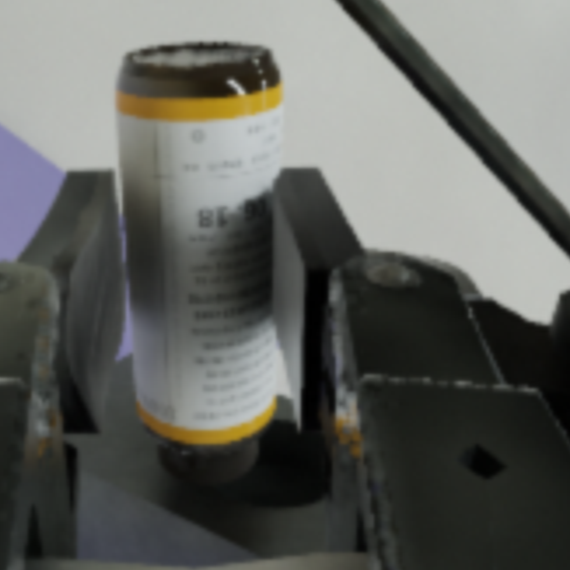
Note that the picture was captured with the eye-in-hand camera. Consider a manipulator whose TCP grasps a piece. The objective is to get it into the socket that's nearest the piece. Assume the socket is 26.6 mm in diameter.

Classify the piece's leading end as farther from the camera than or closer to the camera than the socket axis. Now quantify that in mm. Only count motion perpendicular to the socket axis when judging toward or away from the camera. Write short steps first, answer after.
Leading end at (206, 449), socket at (272, 459)
Gap along the axis ≈ 3.0 mm
Pushed straight in, it lands at (207, 463)
Its miss has a component of 4.8 px closer to the camera
Scale that way ≈ 3.34 px/mm
Offset = 4.8 / 3.34 = 1.4 mm
So: 1.4 mm closer
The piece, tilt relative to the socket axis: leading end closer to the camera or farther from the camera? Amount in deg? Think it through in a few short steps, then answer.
If it were straight, the piece would be seen about 55° from end-on
It's seen about 51° from end-on
Its back end leans 55 - 51 = 4° closer to the camera, so its leading end points farther from the camera
So: 4° farther
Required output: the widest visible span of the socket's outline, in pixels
147
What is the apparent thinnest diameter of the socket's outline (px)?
89
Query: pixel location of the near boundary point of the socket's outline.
(276, 508)
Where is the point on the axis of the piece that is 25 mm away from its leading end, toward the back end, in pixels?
(203, 329)
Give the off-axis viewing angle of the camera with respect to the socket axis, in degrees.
54
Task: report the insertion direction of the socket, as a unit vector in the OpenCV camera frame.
[0.04, 0.94, 0.33]
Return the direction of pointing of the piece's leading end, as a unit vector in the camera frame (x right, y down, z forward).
[0.04, 0.91, 0.41]
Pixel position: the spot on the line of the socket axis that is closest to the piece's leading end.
(272, 445)
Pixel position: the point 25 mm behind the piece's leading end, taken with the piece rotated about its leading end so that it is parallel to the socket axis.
(203, 323)
